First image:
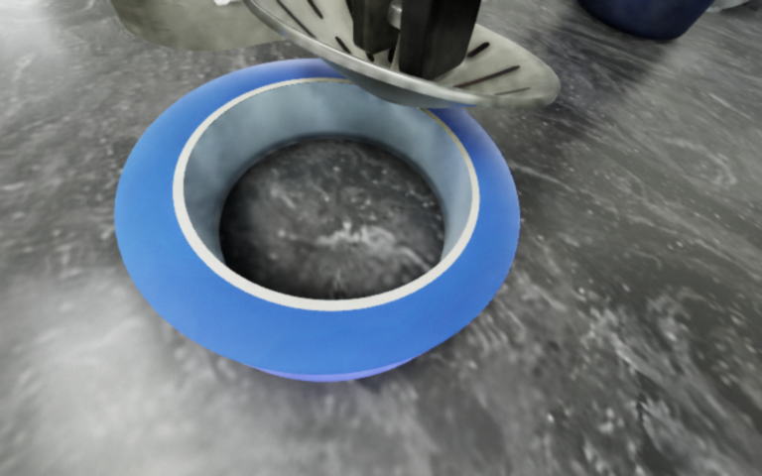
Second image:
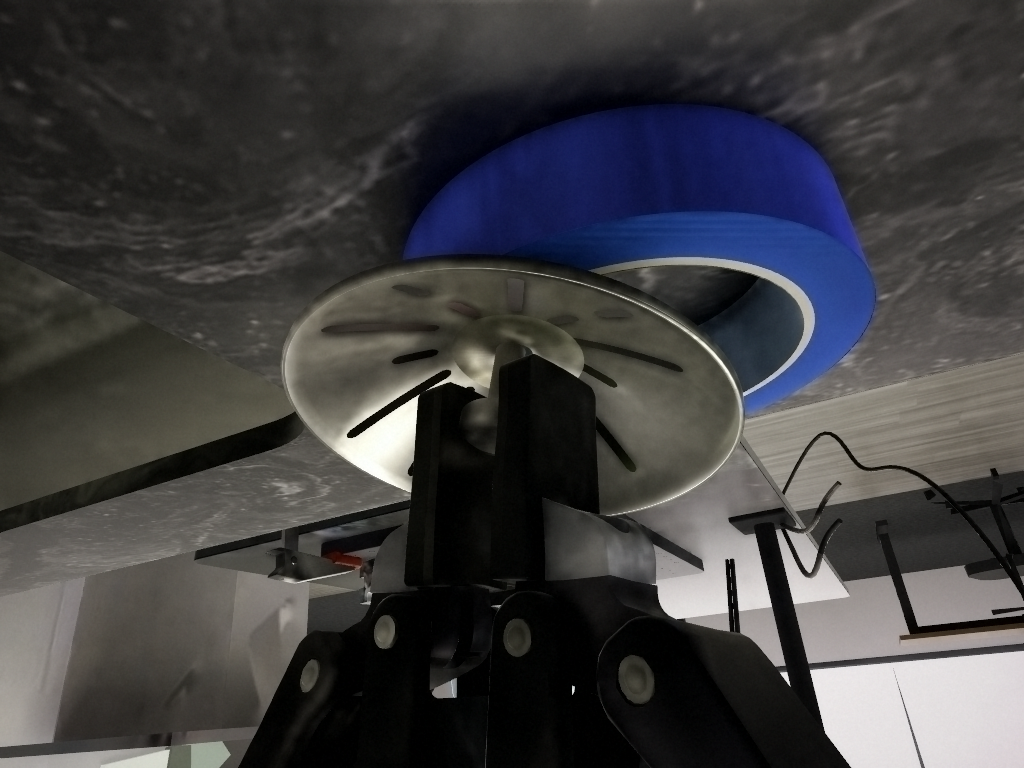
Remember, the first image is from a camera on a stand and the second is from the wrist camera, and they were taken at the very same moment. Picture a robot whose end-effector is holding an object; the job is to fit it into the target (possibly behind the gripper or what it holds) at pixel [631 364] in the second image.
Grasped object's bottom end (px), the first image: [395, 91]
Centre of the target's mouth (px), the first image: [338, 165]
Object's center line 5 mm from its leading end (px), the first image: [399, 74]
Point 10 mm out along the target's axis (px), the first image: [338, 137]
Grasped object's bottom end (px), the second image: [519, 351]
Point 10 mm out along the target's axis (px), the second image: [637, 402]
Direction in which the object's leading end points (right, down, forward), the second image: [0.13, -0.82, 0.56]
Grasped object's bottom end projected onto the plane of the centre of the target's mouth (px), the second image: [517, 328]
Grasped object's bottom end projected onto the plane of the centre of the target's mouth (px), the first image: [392, 106]

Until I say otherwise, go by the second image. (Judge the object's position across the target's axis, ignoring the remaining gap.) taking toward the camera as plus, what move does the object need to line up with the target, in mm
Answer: -22.7 mm

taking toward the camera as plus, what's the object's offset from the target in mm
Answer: +22.7 mm

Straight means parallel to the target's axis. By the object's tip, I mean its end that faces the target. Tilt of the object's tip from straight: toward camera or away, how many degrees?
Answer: Away, 9°

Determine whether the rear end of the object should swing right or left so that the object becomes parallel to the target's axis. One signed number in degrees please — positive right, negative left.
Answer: 10

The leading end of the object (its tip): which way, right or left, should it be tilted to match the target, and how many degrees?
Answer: Left, 10°
